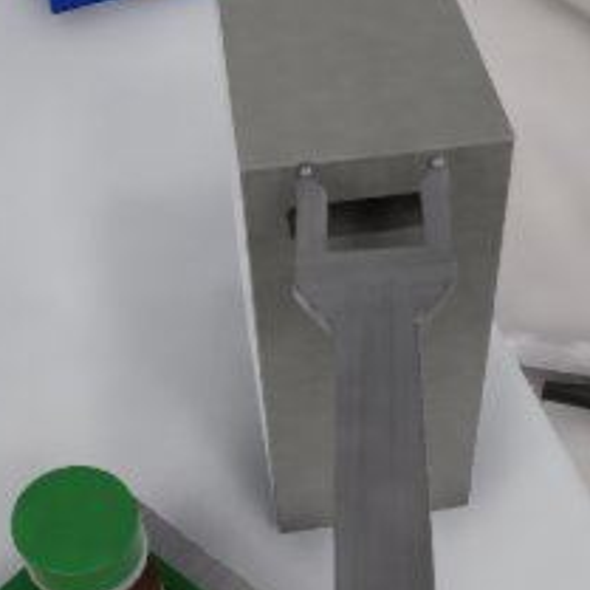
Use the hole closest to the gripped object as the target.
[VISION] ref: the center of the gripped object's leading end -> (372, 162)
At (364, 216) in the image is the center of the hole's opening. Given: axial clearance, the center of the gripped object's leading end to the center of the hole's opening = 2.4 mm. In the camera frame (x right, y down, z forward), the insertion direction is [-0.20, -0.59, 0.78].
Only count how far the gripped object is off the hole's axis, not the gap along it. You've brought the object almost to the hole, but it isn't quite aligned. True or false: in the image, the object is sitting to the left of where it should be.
False

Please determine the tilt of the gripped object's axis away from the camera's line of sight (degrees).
42.1°

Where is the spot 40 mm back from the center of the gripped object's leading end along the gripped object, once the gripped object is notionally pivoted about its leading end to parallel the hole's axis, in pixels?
(455, 464)

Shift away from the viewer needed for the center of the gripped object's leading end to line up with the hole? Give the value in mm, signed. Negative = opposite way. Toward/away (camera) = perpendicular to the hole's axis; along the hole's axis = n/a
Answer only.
10.4

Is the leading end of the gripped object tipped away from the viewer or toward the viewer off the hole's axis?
Away

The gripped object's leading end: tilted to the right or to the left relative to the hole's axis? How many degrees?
Right, 9.2°

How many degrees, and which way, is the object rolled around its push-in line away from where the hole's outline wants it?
5.0° counterclockwise.

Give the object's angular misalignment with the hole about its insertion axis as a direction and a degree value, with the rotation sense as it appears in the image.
anticlockwise 5.0 deg

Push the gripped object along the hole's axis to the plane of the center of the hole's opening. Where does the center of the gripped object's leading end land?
(368, 148)

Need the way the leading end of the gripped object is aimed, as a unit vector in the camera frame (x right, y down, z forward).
[-0.04, -0.60, 0.80]

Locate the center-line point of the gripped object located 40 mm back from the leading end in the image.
(380, 472)

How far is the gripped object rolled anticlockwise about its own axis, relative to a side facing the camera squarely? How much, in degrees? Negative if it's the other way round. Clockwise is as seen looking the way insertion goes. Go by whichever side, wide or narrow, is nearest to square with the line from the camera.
3.4
